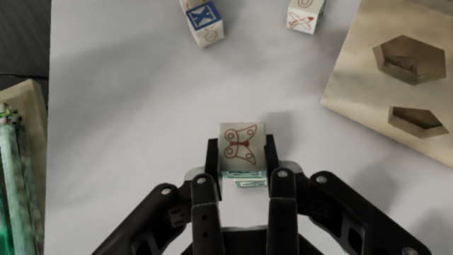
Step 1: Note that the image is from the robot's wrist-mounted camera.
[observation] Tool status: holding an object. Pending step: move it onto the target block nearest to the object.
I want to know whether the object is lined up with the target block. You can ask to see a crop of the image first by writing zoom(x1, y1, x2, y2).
zoom(190, 120, 300, 230)
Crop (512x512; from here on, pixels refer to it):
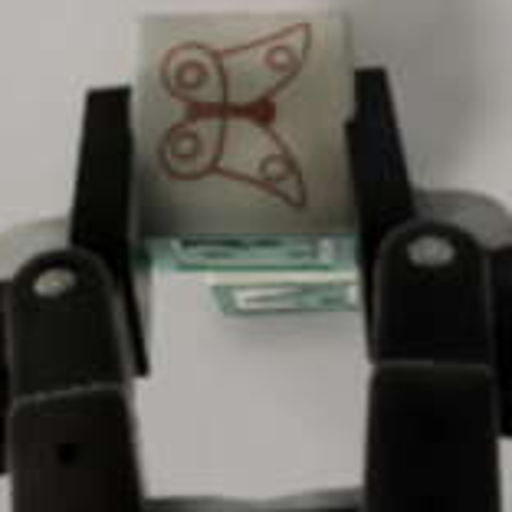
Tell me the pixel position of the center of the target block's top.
[287, 197]
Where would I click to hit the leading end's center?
[253, 173]
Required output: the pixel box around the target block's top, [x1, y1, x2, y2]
[200, 108, 380, 288]
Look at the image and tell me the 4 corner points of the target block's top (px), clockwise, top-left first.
[200, 118], [366, 108], [380, 280], [206, 288]
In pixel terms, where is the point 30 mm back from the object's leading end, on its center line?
[243, 119]
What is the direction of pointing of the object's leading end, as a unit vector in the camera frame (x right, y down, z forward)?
[0.10, 0.33, 0.94]
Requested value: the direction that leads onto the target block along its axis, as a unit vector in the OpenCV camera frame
[0.12, 0.36, 0.93]
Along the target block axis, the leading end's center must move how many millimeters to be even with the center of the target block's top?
Can't tell exactly from nearly end-on: probably 17 to 43 mm. A side view would help.
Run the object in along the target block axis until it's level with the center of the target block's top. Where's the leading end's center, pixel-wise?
[266, 227]
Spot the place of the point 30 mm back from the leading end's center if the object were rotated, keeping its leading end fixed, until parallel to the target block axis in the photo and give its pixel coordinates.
[239, 111]
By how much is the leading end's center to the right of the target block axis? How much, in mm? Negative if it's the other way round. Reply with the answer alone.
-3.9
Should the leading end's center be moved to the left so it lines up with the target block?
No
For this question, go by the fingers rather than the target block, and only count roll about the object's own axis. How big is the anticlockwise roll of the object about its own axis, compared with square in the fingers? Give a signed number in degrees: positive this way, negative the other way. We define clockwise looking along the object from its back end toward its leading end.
-4
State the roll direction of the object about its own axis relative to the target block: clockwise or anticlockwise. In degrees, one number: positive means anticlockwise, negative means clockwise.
-2
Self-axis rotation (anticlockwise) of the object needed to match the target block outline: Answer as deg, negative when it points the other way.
+2
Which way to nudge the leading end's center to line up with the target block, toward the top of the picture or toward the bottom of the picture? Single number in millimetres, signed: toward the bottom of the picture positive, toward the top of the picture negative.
-5.2
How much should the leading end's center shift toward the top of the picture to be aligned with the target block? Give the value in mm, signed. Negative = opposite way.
+5.2
